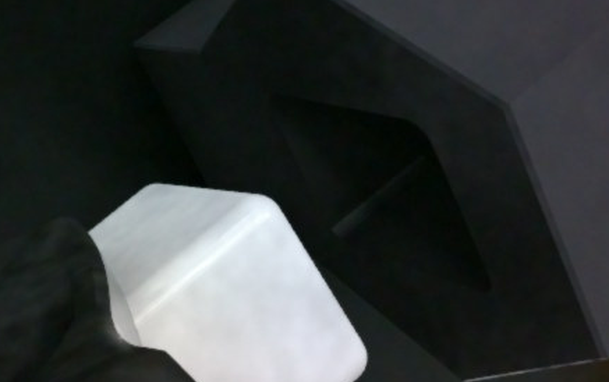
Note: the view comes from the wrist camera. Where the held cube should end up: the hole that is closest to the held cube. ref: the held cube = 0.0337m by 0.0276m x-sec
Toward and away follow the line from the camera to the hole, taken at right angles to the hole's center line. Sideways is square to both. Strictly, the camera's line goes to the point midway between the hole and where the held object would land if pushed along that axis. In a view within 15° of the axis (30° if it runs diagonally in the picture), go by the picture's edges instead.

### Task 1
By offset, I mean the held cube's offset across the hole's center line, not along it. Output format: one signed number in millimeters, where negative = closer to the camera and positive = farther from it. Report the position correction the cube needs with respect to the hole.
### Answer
6

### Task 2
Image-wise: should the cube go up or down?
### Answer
Down

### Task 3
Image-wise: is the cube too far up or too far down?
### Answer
Too far up

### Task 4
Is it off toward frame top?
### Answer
Yes

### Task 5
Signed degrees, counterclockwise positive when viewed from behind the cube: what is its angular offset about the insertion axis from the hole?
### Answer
+9
